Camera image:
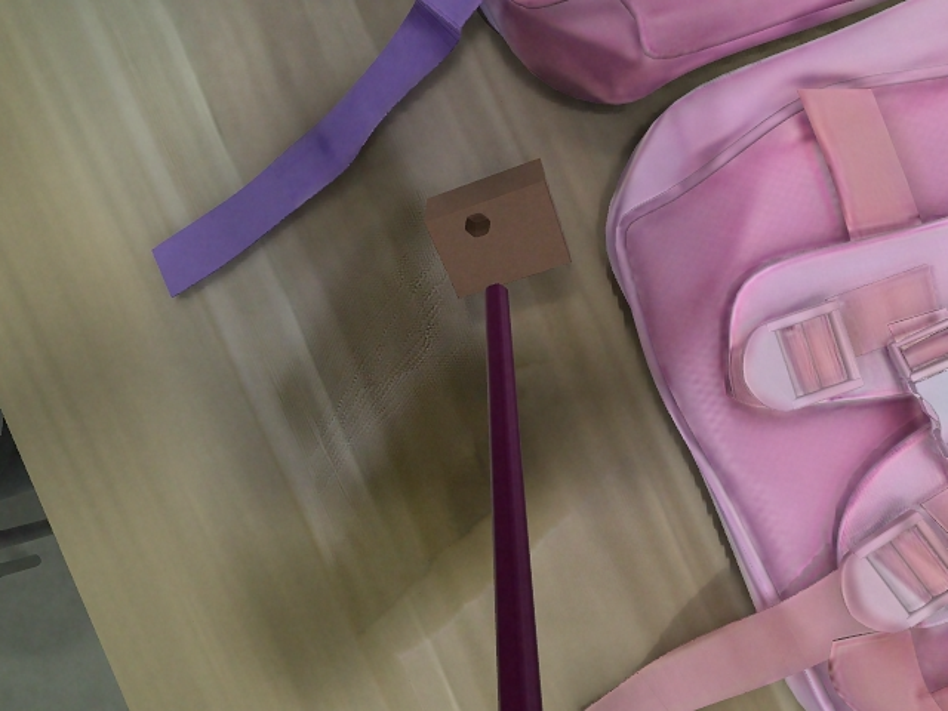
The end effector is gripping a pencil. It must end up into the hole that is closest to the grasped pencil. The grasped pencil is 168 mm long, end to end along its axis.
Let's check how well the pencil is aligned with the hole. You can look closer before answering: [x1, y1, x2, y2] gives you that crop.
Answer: [370, 190, 570, 390]
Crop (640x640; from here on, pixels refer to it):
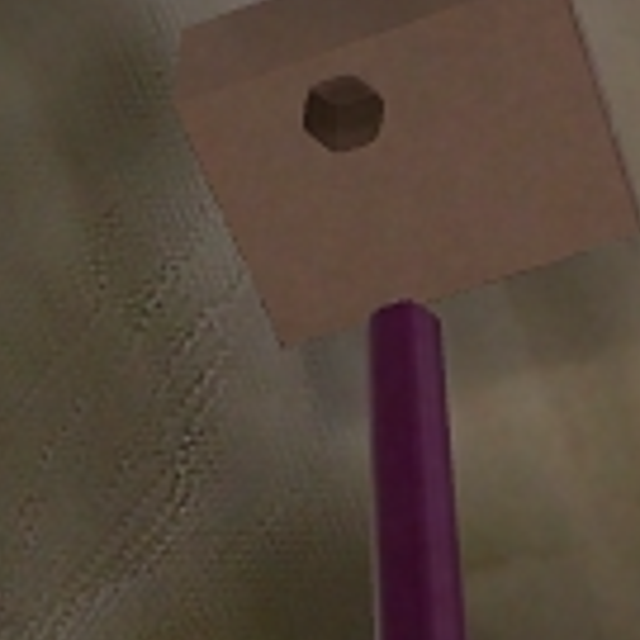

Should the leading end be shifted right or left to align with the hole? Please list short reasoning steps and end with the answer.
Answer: Leading end at (402, 329), hole at (343, 114)
Gap along the axis ≈ 45.4 mm
Pushed straight in, it lands at (393, 138)
Its miss has a component of 48.8 px right
Scale that way ≈ 8.24 px/mm
Offset = 48.8 / 8.24 = 5.9 mm
Answer: left

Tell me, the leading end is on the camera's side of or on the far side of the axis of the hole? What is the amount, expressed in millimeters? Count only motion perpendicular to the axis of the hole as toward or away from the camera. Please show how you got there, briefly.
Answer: Leading end at (402, 329), hole at (343, 114)
Gap along the axis ≈ 45.4 mm
Pushed straight in, it lands at (393, 138)
Its miss has a component of 25.3 px away from the camera
Scale that way ≈ 7.59 px/mm
Offset = 25.3 / 7.59 = 3.3 mm
Answer: 3.3 mm to the far side

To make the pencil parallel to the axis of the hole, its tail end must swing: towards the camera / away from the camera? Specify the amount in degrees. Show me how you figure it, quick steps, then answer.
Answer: If it were straight, the pencil would be seen about 31° from end-on
It's seen about 35° from end-on
Its tail end leans 35 - 31 = 4° away from the camera, so its leading end points towards the camera
Answer: 4 degrees towards

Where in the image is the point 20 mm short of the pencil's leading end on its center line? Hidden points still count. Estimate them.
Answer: (409, 448)

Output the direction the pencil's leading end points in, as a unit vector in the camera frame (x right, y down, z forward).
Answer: [-0.01, -0.65, 0.76]

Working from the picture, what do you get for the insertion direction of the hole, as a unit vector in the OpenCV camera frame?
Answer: [0.00, -0.59, 0.81]

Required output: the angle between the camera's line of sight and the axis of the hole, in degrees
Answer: 25
